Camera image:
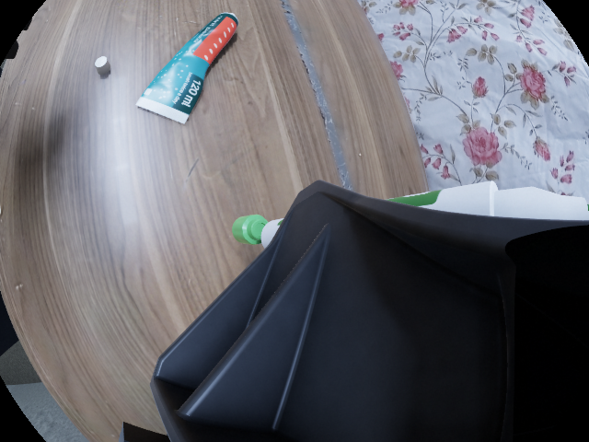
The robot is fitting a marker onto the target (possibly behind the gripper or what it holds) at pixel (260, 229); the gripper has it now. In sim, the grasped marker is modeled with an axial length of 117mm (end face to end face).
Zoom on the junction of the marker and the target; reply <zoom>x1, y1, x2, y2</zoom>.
<zoom>210, 180, 310, 280</zoom>
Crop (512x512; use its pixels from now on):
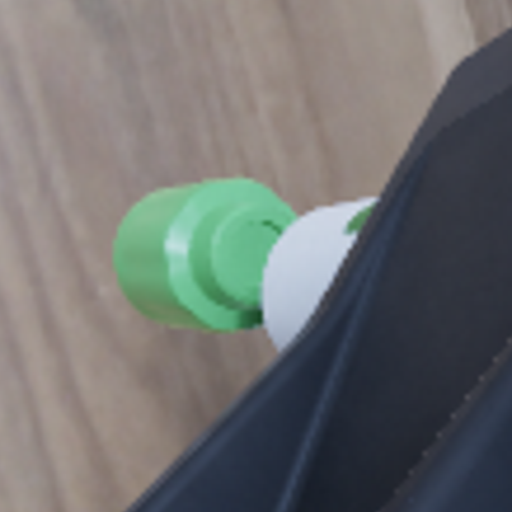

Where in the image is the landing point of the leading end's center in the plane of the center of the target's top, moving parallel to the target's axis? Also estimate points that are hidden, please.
(295, 293)

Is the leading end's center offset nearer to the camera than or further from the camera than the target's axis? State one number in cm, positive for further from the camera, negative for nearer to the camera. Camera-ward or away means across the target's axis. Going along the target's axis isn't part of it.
+0.39

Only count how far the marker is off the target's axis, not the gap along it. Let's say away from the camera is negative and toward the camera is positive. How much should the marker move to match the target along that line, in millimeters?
+3.9 mm

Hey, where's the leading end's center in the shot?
(342, 295)

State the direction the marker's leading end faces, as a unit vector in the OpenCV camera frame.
[-0.51, 0.07, 0.85]

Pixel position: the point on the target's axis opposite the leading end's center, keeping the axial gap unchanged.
(304, 253)

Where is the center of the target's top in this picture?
(260, 254)

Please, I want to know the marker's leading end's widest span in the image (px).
180 px

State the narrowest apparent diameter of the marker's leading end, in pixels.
160 px

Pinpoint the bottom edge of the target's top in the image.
(260, 306)

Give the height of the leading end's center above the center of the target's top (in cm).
1.13 cm
